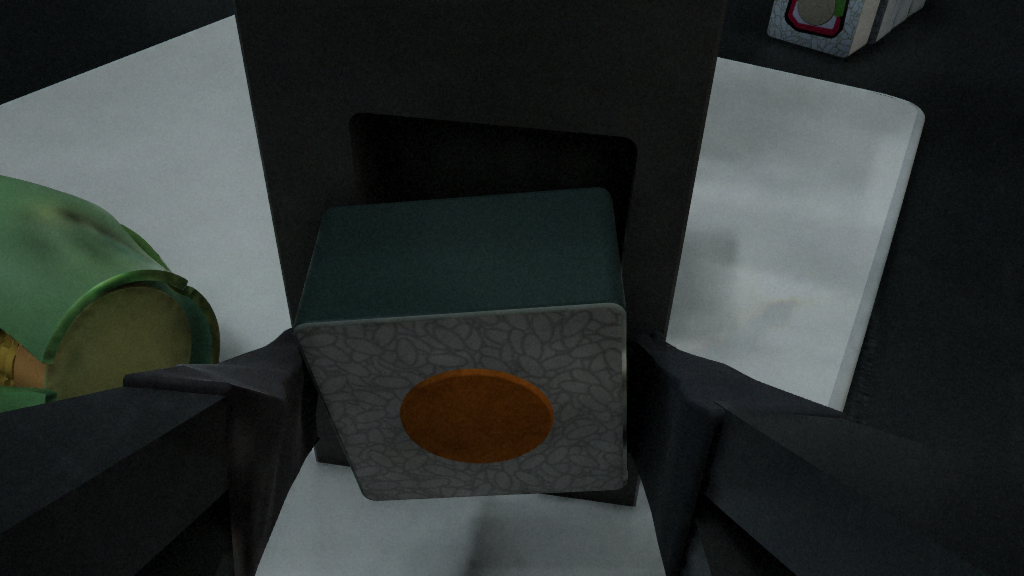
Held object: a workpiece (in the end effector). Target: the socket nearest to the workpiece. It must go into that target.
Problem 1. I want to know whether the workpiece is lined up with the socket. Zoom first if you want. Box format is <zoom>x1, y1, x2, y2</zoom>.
<zoom>200, 40, 690, 530</zoom>
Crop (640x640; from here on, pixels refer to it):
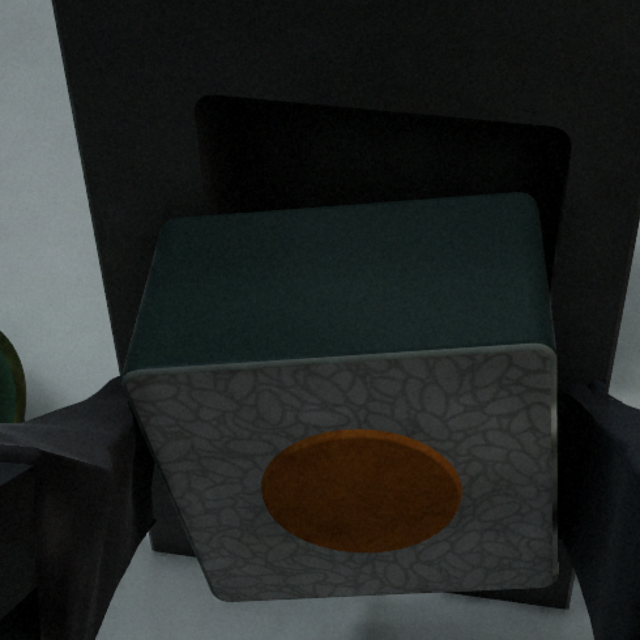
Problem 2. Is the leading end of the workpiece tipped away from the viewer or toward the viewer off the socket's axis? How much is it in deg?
toward, 5.3°
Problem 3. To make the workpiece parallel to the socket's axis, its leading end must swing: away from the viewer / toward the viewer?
away
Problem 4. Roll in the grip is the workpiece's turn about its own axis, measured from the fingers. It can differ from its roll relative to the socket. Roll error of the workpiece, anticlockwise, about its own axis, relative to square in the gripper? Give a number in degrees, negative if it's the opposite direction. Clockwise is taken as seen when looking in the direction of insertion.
+11.6
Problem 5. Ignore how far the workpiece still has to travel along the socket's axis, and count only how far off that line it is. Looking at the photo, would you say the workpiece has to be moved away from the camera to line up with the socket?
No
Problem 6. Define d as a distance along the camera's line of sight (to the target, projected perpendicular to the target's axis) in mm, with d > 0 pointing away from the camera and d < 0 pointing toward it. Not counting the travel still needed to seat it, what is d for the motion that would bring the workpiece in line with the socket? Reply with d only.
-3.9
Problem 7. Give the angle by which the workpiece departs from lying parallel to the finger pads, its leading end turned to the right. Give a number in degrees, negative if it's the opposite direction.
+0.5
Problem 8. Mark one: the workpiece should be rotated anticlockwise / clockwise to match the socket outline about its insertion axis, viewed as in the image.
clockwise
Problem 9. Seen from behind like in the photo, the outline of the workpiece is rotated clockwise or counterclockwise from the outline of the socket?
counterclockwise
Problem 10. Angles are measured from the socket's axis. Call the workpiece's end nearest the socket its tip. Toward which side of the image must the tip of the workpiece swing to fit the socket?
Right
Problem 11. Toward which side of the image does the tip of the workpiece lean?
Left
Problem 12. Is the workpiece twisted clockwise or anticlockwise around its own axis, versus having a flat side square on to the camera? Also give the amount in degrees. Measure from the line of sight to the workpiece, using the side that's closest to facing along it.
anticlockwise, 9.0°
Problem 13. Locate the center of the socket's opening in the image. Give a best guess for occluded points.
[378, 269]
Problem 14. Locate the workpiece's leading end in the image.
[369, 329]
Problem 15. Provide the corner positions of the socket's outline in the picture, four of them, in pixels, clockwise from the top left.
[192, 92], [574, 128], [536, 420], [223, 382]
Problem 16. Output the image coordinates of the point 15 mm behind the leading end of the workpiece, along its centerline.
[364, 438]
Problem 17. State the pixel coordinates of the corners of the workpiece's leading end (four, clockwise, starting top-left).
[158, 211], [536, 181], [541, 427], [238, 445]
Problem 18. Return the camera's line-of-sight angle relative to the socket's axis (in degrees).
35.7°
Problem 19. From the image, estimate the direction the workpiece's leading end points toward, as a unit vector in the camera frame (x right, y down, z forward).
[0.01, -0.71, 0.71]
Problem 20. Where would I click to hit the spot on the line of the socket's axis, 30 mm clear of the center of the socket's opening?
[317, 460]
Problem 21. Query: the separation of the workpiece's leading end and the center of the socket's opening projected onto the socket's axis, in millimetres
5.7 mm
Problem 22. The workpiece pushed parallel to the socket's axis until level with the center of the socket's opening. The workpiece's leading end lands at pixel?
[378, 299]
